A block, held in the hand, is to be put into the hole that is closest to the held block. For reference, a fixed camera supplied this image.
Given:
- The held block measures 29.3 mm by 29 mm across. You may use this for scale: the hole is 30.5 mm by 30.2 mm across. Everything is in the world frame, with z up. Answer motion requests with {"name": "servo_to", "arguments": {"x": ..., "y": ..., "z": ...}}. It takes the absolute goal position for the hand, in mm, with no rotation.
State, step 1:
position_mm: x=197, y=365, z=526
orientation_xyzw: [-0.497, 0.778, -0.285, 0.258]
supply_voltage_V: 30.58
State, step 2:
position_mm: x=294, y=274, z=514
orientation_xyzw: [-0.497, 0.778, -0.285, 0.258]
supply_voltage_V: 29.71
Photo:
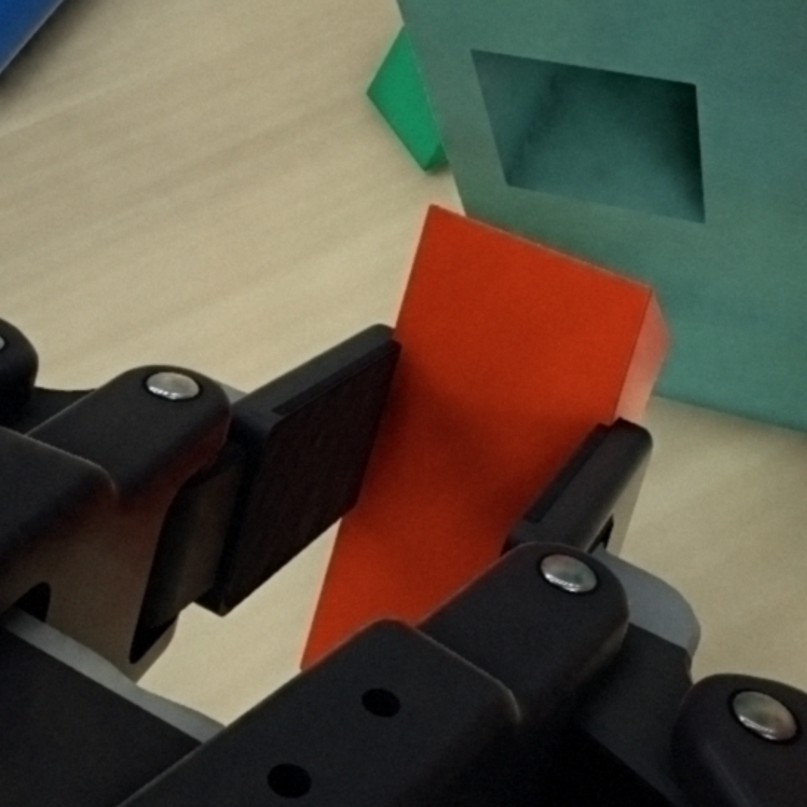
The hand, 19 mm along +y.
{"name": "servo_to", "arguments": {"x": 294, "y": 293, "z": 514}}

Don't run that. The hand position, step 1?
x=197, y=365, z=526
